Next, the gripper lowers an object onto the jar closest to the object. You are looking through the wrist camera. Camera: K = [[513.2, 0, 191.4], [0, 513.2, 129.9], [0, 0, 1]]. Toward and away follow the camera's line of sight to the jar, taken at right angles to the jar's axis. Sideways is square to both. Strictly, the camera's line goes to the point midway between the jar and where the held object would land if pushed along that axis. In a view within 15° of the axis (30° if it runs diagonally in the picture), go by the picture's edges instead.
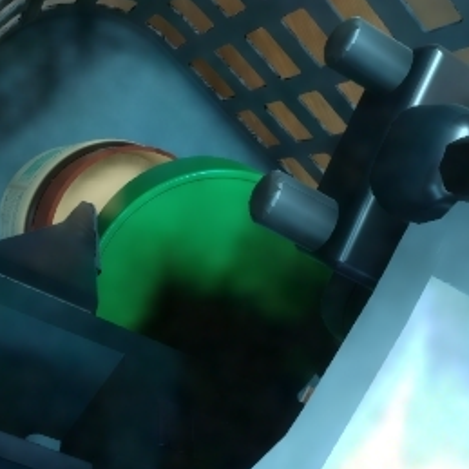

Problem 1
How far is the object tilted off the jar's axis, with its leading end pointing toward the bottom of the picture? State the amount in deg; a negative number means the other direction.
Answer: -14

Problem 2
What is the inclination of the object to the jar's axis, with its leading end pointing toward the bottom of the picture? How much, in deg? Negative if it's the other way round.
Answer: -14

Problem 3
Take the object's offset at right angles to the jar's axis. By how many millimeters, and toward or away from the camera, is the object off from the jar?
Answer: 9.3 mm away from the camera.

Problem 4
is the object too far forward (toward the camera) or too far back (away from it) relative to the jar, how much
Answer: too far back, 9.3 mm

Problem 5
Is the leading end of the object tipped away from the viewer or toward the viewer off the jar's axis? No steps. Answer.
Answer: away

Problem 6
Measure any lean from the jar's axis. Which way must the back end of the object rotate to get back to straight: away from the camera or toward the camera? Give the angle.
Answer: Away from the camera, 12°
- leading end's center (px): [199, 273]
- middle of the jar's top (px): [137, 237]
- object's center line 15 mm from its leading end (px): [212, 294]
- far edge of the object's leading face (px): [300, 313]
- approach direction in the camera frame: [-0.46, 0.07, 0.88]
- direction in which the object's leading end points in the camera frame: [-0.20, -0.07, 0.98]
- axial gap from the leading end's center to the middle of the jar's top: 28.4 mm
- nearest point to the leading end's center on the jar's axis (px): [176, 248]
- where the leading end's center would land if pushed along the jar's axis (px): [158, 258]
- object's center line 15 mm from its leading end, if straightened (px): [228, 284]
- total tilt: 18 deg
